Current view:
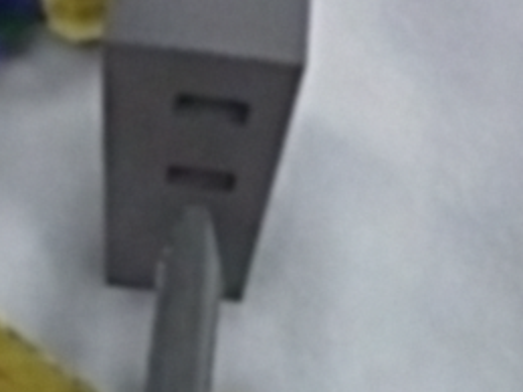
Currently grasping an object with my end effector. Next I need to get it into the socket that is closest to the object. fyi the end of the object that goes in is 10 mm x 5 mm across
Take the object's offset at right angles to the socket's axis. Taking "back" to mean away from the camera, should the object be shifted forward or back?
forward

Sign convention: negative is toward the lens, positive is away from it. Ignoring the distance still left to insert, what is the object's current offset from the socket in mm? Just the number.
3.9

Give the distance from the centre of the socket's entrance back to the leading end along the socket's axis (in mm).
4.1

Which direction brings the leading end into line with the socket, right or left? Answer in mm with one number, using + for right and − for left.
-0.3

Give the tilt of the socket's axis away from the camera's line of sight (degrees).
56

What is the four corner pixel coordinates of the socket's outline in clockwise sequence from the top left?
x=167, y=164, x=237, y=173, x=233, y=193, x=165, y=184

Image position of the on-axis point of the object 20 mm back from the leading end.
x=186, y=312

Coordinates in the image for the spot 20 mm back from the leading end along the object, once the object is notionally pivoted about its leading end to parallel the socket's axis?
x=185, y=315

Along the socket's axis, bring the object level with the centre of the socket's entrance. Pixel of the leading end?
x=201, y=191

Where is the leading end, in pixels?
x=198, y=211

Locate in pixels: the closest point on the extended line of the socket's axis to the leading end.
x=198, y=198

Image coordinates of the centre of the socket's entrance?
x=200, y=178

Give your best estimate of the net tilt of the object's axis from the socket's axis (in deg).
3
